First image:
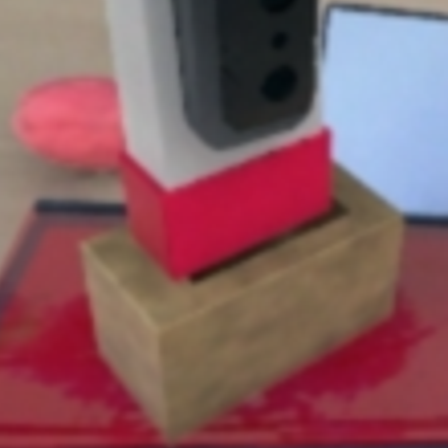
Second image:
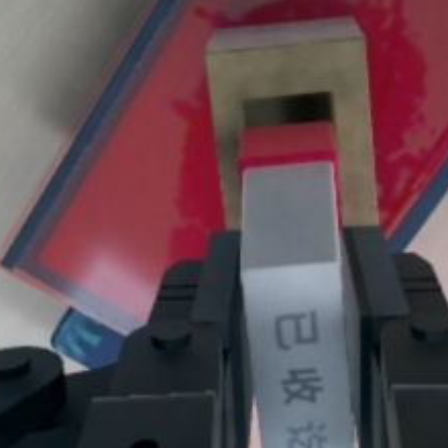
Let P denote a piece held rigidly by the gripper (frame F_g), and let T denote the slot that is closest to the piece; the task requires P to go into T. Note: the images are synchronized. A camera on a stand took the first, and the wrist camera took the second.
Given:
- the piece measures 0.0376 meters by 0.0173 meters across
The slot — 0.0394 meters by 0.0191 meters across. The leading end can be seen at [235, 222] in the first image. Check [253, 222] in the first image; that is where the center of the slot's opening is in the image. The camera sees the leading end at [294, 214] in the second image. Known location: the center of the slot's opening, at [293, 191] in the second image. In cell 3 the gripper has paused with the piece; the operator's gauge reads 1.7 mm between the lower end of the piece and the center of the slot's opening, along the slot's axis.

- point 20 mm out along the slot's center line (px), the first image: [251, 145]

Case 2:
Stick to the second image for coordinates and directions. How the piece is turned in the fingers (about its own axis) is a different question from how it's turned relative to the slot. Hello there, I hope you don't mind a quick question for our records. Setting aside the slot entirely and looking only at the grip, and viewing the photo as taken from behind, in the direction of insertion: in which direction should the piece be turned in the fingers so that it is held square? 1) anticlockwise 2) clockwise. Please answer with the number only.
2

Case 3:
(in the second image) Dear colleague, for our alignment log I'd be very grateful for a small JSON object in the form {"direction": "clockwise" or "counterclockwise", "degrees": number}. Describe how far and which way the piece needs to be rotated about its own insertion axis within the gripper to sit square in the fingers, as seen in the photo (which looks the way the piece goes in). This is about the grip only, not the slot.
{"direction": "clockwise", "degrees": 4}
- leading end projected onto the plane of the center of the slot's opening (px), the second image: [294, 211]

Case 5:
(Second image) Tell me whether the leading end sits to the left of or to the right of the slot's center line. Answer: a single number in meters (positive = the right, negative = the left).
0.000

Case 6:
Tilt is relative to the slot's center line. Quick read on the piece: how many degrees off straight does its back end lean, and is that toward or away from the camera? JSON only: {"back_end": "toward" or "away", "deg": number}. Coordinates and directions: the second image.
{"back_end": "away", "deg": 2}

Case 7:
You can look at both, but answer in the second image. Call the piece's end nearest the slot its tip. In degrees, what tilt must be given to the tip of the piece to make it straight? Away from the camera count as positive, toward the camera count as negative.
+2°

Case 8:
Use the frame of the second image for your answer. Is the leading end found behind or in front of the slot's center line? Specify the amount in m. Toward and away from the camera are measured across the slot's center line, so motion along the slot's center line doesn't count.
0.004 m behind
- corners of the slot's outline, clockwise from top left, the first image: [144, 233], [302, 171], [352, 212], [193, 284]
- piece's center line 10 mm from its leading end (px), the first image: [232, 185]
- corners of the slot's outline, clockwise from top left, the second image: [235, 100], [333, 90], [348, 278], [256, 286]
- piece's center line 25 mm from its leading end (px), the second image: [296, 264]
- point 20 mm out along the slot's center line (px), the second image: [295, 224]
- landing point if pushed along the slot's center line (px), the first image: [235, 229]
